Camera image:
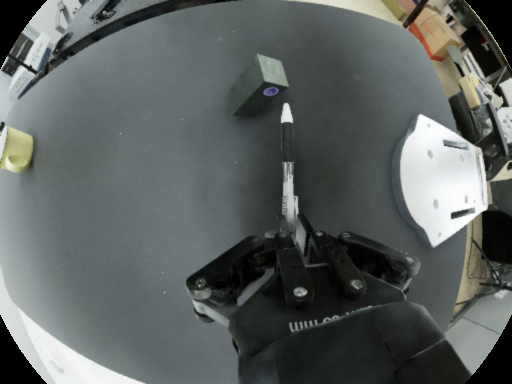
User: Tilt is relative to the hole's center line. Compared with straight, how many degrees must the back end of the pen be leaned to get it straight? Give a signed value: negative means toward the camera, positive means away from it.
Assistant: -7°

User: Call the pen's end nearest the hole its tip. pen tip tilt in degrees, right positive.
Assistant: 11

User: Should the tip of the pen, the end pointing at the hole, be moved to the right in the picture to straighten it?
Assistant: No

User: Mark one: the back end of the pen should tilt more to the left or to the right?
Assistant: right

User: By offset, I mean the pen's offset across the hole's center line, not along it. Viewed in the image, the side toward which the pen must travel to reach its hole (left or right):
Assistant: Left

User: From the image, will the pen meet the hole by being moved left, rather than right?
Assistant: Yes
